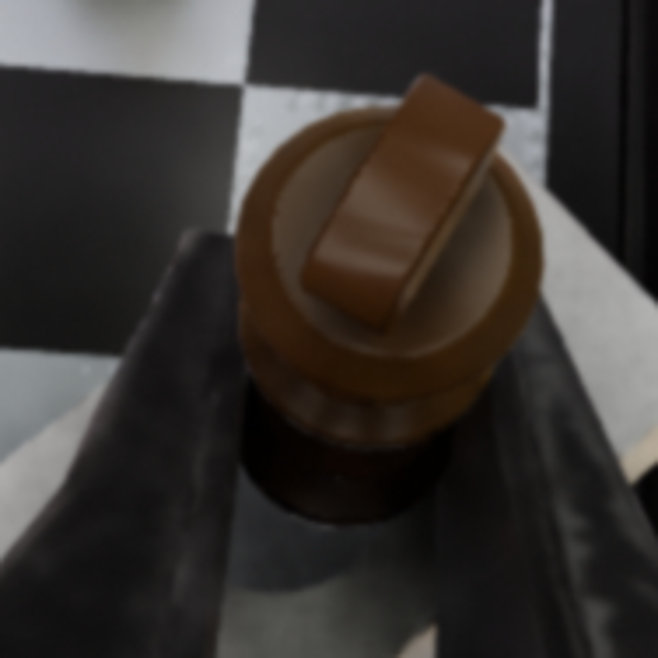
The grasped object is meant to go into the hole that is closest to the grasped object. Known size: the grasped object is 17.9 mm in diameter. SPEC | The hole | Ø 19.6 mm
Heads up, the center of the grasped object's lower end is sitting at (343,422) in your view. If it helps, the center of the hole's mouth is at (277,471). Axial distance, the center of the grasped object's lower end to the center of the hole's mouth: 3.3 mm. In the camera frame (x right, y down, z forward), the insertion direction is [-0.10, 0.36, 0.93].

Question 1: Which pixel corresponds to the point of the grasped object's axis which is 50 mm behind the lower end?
(401,211)

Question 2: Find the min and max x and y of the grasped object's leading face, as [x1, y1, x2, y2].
[232, 317, 452, 531]

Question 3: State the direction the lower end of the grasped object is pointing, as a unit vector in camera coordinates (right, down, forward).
[-0.15, 0.28, 0.95]

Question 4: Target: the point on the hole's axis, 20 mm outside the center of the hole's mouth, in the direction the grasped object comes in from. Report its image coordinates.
(269,396)

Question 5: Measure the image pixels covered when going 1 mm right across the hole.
12.5

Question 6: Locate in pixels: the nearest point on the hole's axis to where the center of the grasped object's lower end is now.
(276,460)

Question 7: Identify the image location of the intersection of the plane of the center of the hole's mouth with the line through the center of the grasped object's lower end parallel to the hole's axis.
(343,434)

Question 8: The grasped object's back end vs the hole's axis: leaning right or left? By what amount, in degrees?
Right, 3°

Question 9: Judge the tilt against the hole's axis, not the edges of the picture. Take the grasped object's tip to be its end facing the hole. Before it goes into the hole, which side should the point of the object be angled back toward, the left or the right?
It should be angled back toward the right.

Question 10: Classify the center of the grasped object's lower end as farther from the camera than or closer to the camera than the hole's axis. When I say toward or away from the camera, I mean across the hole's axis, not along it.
Farther

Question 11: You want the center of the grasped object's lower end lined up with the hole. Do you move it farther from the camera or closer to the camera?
Closer

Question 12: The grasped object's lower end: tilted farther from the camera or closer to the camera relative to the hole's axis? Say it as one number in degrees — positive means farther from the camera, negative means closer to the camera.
+5
